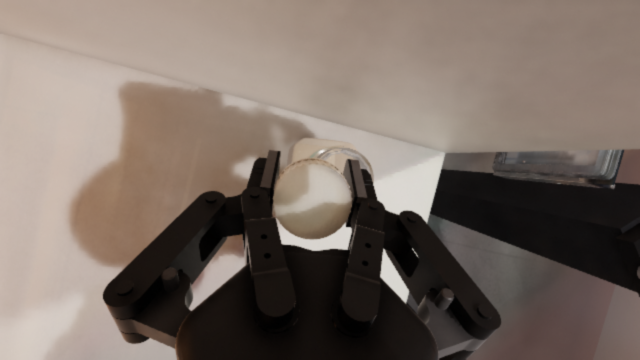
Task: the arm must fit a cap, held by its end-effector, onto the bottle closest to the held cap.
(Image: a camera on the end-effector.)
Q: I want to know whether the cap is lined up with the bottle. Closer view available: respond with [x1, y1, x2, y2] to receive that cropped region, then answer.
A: [180, 70, 410, 300]
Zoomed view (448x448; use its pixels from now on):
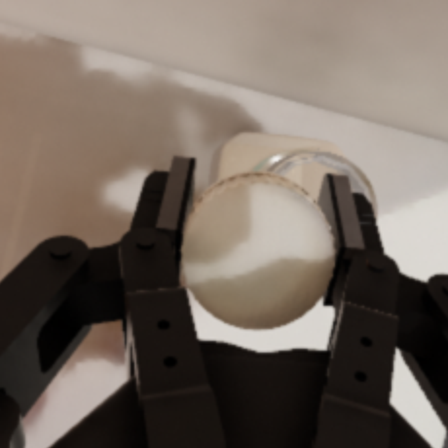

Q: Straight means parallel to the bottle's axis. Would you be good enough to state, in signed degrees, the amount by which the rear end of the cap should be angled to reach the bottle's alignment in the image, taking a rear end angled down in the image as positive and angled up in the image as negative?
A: -6°

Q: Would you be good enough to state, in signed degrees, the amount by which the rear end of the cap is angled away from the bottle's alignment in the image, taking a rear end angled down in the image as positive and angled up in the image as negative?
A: +6°

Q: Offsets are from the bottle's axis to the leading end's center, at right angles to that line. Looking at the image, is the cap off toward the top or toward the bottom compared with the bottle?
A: It's off toward the bottom of the image.

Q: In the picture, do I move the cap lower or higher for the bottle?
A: Move it higher in the picture.

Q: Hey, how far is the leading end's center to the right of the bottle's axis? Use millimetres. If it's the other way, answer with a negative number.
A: -21

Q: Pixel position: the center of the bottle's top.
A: (318, 213)

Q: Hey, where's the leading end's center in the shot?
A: (255, 241)

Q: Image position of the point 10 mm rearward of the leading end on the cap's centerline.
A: (257, 250)

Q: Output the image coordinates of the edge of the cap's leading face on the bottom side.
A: (255, 310)

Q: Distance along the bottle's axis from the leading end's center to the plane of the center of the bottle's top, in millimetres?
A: Hard to tell from nearly end-on: probably 9 to 29 mm. A look from the side would settle it.

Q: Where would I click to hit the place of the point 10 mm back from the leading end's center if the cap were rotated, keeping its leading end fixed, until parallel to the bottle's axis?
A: (259, 246)

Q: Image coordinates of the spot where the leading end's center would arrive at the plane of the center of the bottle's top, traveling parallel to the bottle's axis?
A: (251, 236)

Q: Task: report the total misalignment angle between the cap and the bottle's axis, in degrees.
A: 7
